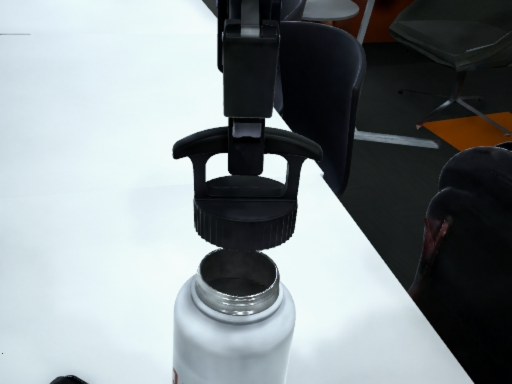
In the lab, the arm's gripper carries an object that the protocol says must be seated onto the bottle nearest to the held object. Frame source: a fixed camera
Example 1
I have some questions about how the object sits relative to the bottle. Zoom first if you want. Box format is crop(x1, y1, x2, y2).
crop(130, 100, 350, 320)
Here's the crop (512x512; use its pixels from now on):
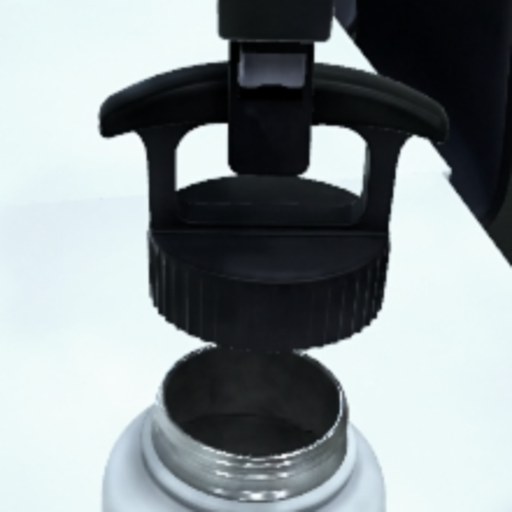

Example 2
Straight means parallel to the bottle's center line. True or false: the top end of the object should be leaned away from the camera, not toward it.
False

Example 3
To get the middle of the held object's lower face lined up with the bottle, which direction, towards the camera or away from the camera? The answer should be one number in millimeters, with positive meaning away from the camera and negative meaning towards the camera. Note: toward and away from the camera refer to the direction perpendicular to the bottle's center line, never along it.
-1
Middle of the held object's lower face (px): [266, 291]
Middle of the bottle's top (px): [253, 395]
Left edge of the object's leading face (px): [149, 285]
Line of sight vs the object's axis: 61°
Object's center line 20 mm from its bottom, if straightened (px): [271, 234]
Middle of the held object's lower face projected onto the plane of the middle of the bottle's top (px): [257, 394]
